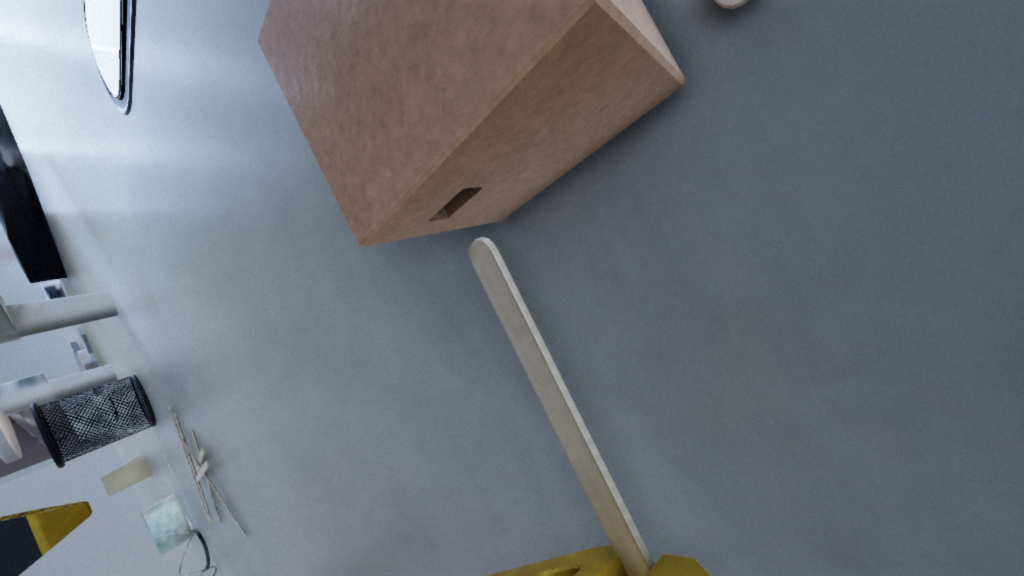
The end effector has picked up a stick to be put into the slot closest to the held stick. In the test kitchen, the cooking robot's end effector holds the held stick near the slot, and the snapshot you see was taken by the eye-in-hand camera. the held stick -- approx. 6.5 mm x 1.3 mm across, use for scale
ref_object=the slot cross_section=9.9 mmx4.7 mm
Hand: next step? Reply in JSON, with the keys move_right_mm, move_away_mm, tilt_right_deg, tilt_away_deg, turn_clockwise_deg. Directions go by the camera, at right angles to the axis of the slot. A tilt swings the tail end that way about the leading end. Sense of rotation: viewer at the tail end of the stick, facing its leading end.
{"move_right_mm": -0.4, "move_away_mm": 3.6, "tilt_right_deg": 1, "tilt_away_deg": -1, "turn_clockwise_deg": 17}
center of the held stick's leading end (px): (475, 239)
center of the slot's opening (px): (454, 204)
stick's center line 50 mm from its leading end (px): (629, 548)
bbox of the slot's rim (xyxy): [426, 187, 483, 221]
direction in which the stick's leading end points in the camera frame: [-0.45, -0.89, 0.02]
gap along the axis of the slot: 7 mm
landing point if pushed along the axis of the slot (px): (453, 196)
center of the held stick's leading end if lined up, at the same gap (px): (475, 245)
